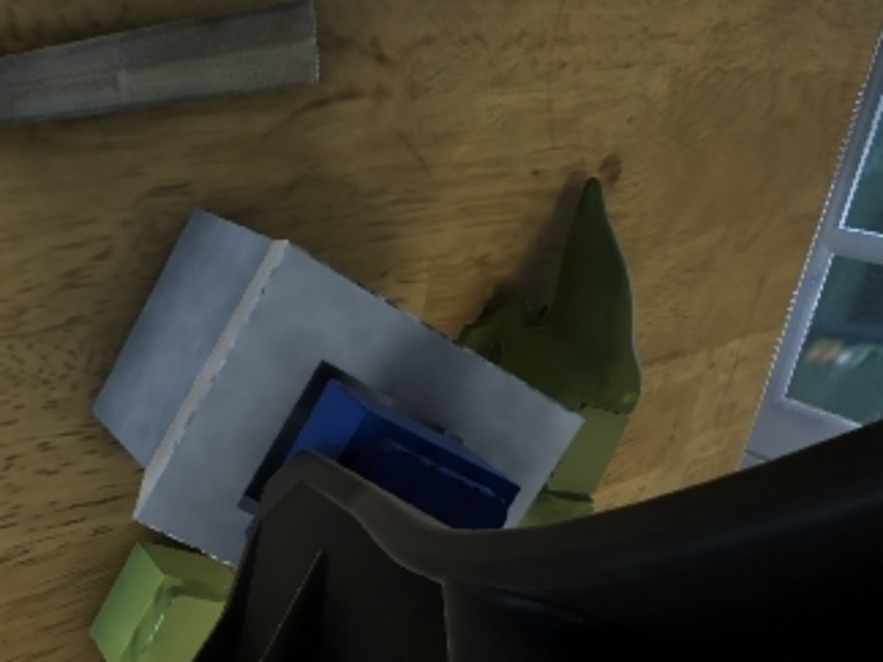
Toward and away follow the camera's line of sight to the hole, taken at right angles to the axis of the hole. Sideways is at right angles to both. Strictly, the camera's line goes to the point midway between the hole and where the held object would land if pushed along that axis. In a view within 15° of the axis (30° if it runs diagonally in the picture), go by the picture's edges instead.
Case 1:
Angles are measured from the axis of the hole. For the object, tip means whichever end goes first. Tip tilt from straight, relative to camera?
8.0° toward the camera.
